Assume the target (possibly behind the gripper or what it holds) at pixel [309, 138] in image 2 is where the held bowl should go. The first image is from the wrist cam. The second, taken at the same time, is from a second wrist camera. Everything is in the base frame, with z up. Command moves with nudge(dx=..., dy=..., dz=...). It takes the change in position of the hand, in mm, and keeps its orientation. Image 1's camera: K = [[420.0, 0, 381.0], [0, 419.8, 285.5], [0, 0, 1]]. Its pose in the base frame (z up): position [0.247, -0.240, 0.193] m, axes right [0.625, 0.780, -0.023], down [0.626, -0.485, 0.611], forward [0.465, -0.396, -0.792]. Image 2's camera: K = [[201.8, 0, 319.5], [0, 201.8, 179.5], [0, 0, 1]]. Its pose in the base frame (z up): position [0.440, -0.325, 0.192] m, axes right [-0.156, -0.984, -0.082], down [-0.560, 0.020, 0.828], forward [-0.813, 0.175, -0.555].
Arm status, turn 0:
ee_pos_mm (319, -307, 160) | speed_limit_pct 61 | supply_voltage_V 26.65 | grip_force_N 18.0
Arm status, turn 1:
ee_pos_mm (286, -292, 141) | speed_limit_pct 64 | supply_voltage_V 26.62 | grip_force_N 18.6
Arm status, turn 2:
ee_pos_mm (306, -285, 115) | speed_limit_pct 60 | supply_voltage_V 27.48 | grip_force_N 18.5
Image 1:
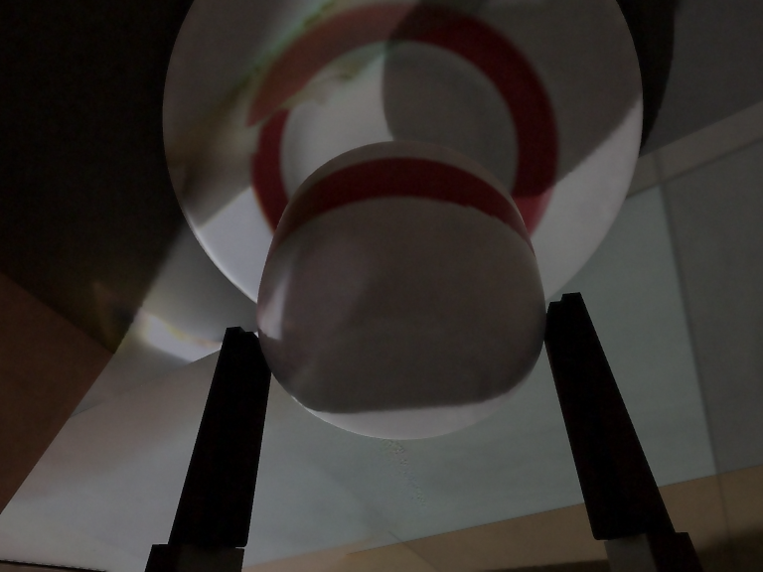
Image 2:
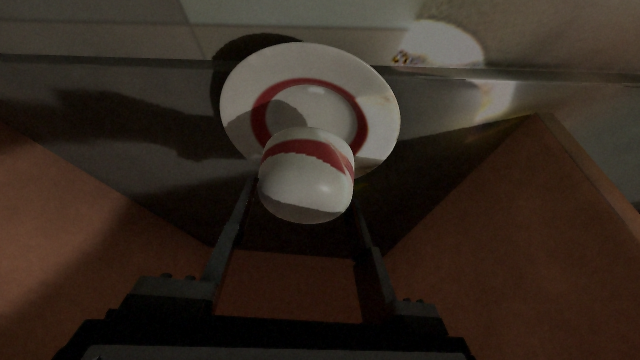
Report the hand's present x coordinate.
306
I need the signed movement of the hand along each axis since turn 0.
(-13, 22, -45)
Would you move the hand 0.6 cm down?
nudge(dx=0, dy=0, dz=-6)
